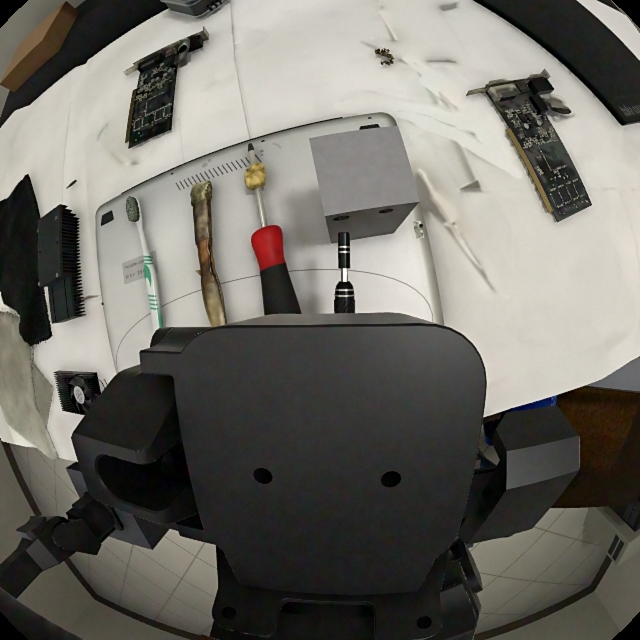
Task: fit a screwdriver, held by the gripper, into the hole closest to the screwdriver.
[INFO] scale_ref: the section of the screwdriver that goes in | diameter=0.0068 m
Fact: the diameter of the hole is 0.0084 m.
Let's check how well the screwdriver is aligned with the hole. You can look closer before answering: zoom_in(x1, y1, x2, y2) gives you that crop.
zoom_in(300, 190, 400, 290)
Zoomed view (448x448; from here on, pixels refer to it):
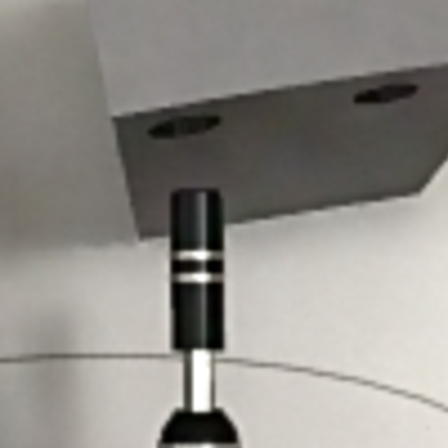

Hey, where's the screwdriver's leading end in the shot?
x=196, y=191

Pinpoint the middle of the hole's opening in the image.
x=184, y=126

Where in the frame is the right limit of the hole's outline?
x=219, y=120

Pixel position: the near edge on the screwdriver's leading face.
x=195, y=188

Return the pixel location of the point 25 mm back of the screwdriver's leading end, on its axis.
x=199, y=396

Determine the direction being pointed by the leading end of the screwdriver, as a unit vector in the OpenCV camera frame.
[-0.02, -0.98, -0.19]

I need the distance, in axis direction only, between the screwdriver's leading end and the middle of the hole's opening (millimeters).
7.7 mm

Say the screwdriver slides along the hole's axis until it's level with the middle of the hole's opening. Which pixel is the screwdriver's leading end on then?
x=184, y=130

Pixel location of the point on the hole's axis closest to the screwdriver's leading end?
x=197, y=187
